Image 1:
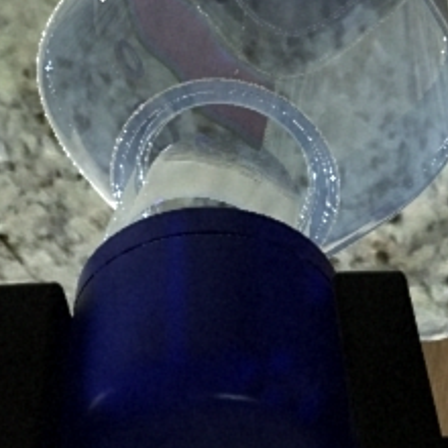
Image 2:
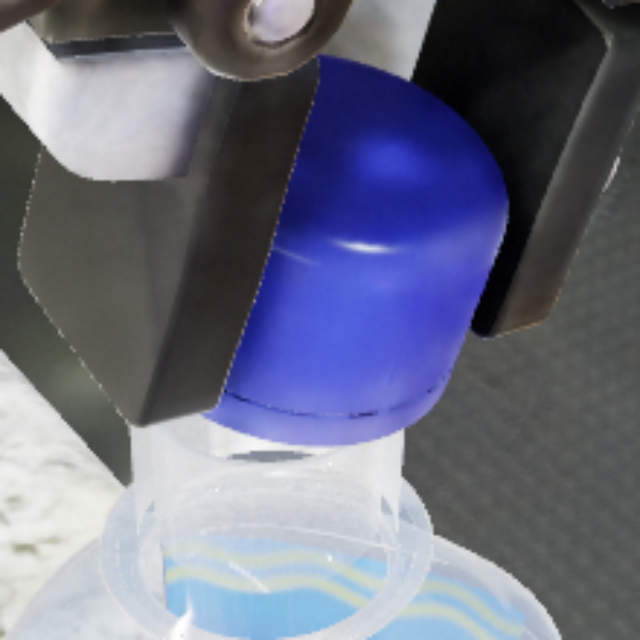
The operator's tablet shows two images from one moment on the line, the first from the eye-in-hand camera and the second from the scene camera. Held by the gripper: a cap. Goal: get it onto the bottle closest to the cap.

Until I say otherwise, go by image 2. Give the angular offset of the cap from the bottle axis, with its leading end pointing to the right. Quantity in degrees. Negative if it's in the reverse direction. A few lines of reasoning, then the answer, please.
Leading end at (289, 327)
20 mm back along its center line: (343, 162)
If it were straight, that would be at (291, 145)
The difference has a component of 51.5 px to the right
At about 12.05 px/mm, that's 51.5 / 12.05 = 4.3 mm
Its tail end leans asin(4.3 / 20) = 12° that way, so its leading end points to the left
Answer: -12
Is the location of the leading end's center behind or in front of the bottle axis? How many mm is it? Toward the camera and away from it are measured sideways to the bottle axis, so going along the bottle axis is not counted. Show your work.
Image 2: leading end at (289, 327), bottle at (269, 384)
Image 1: leading end at (209, 308), bottle at (200, 276)
Let g be the gap along the axis, d the offset away from image 2's camera, and s the offset to the right in image 2
s ≈ 1.8 mm
In image 2 it looks 5.3 mm out along the axis: 0.76 g + 0.65 d = 5.3
In image 1 it looks 3.3 mm out along the axis: 0.58 g - 0.78 d + 0.22 s = 3.3
Solving: g = 6.2 mm, d = 0.9 mm
Answer: Behind, 0.9 mm
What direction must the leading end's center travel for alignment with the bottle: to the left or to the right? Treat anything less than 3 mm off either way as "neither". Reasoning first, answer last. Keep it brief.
Leading end at (289, 327), bottle at (269, 384)
Gap along the axis ≈ 6.2 mm
Pushed straight on, it lands at (289, 377)
Its miss has a component of 19.5 px to the right
Scale that way ≈ 10.99 px/mm
Offset = 19.5 / 10.99 = 1.8 mm
Answer: neither
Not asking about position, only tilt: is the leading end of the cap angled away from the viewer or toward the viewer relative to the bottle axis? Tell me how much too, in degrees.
Away, 4 deg
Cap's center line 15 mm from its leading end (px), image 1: (210, 413)
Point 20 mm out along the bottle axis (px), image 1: (170, 386)
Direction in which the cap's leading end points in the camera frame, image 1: [-0.03, -0.77, 0.63]
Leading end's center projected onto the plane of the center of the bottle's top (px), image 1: (216, 278)
